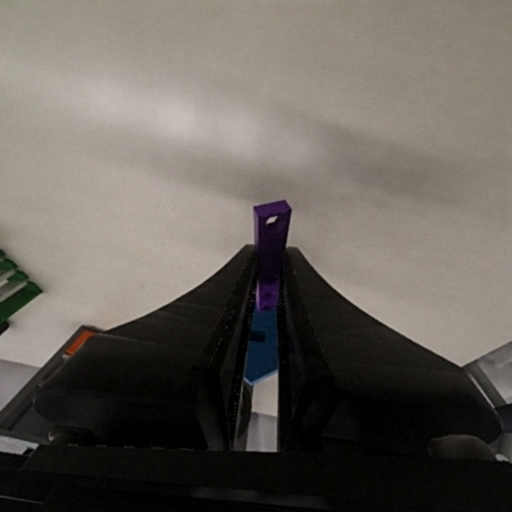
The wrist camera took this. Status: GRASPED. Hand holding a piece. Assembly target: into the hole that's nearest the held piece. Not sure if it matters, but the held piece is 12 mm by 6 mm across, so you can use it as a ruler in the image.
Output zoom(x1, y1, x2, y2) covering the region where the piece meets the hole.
zoom(210, 250, 320, 360)
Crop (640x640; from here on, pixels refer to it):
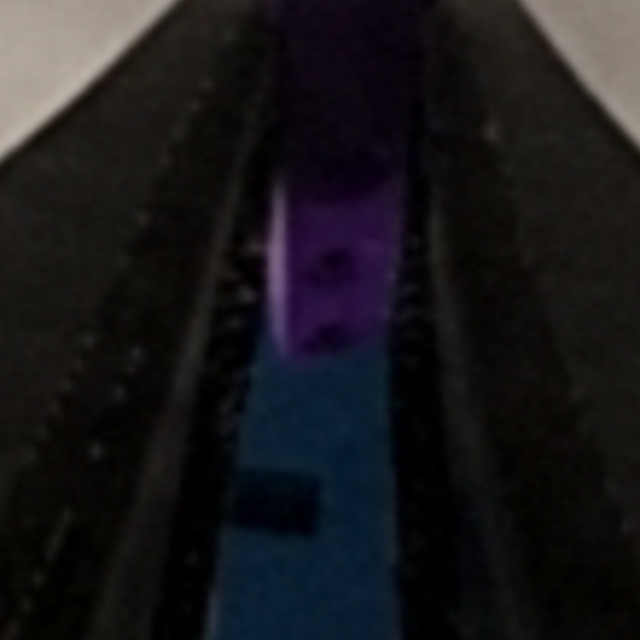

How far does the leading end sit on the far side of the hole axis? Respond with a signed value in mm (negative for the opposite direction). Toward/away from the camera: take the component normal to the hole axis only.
9

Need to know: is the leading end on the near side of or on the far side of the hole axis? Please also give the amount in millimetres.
9 mm to the far side

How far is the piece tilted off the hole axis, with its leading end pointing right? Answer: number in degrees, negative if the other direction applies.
-1

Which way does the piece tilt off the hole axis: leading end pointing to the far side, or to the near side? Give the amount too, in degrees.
2 deg to the far side

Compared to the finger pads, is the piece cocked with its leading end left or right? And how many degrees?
0 deg

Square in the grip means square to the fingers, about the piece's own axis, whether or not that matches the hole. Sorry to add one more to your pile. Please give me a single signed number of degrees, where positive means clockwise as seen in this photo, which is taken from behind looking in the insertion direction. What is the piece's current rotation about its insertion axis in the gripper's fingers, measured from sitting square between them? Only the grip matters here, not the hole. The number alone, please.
-22

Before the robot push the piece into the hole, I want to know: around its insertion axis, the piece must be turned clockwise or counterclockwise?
Clockwise

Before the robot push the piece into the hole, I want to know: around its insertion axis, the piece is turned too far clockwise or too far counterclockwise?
Too far counterclockwise
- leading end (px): (327, 332)
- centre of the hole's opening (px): (266, 500)
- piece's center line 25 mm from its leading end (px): (333, 234)
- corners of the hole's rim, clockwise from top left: (219, 463), (321, 475), (315, 537), (210, 525)
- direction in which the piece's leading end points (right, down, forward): [0.02, 0.60, 0.80]
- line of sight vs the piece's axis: 22 deg

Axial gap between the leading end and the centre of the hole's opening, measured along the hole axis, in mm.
Unclear from this far: probably 21 to 38 mm. A closer look would settle it.
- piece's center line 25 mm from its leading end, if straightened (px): (328, 227)
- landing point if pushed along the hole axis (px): (325, 432)
